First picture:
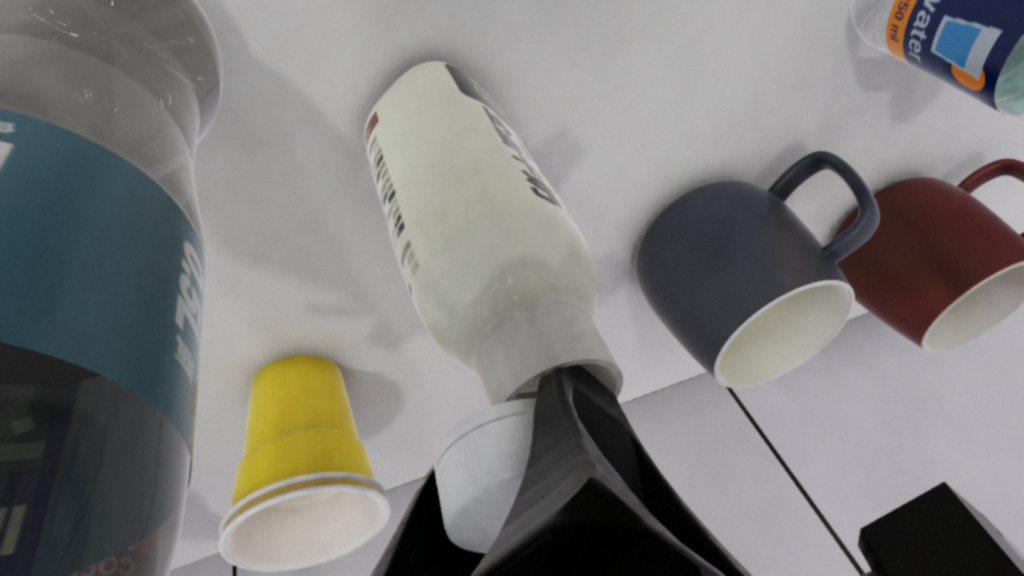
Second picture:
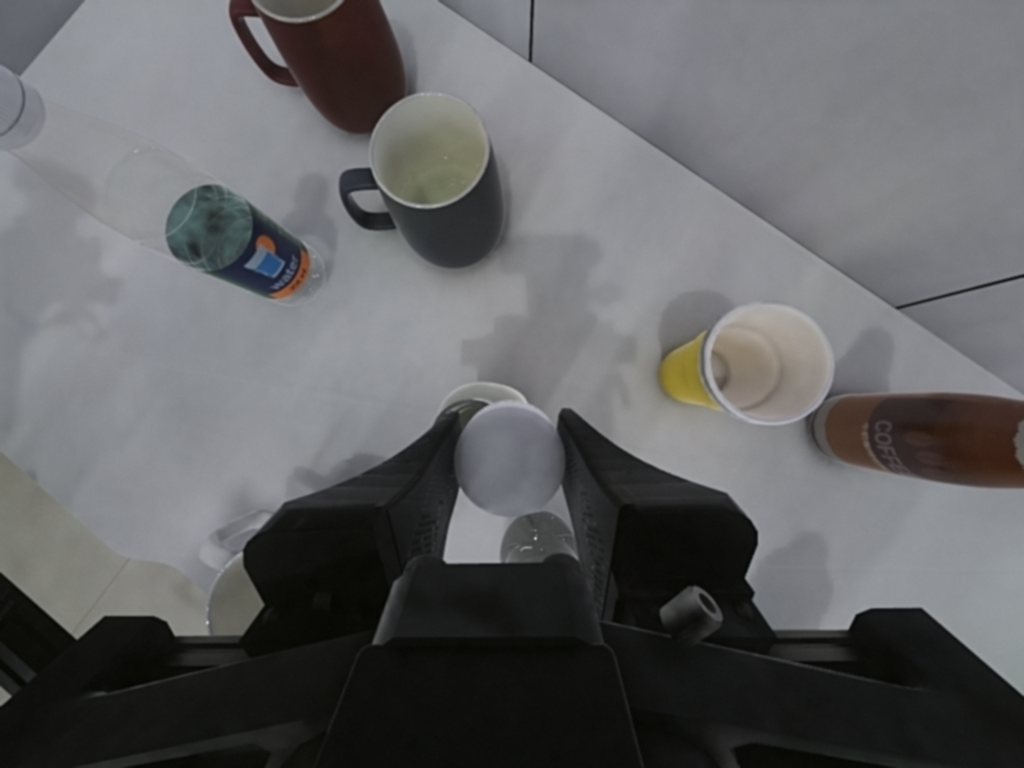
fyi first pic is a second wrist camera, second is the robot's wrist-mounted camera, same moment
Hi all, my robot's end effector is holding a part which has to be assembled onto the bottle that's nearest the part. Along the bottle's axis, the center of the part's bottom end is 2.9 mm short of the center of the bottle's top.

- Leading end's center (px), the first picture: x=511, y=448
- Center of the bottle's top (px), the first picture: x=561, y=403
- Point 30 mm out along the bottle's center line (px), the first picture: x=614, y=519
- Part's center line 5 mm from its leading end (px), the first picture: x=516, y=466
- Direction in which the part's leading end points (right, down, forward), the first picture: [-0.23, -0.64, 0.73]
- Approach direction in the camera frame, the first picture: [-0.32, -0.67, 0.67]
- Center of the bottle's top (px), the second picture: x=470, y=440
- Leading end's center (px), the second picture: x=510, y=449
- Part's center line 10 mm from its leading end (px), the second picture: x=510, y=456
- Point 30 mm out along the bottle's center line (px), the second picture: x=453, y=452
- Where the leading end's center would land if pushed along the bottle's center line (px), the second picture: x=510, y=448
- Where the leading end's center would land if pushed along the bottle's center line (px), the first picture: x=507, y=439
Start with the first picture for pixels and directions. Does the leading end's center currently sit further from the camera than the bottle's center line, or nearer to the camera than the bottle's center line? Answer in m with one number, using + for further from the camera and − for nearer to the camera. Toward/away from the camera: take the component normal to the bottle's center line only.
0.0058
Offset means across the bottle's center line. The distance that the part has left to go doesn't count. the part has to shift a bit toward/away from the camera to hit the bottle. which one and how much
toward, 5.8 mm
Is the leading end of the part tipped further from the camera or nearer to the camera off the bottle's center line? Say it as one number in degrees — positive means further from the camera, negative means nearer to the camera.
5
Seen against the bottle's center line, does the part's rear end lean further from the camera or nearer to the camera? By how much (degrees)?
5° nearer
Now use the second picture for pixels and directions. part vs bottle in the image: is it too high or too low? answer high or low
low
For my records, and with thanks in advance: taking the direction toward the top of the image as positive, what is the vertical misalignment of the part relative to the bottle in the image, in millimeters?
-3.1 mm
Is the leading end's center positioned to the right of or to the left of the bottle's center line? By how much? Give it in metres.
0.0164 m right
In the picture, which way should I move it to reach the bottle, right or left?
left
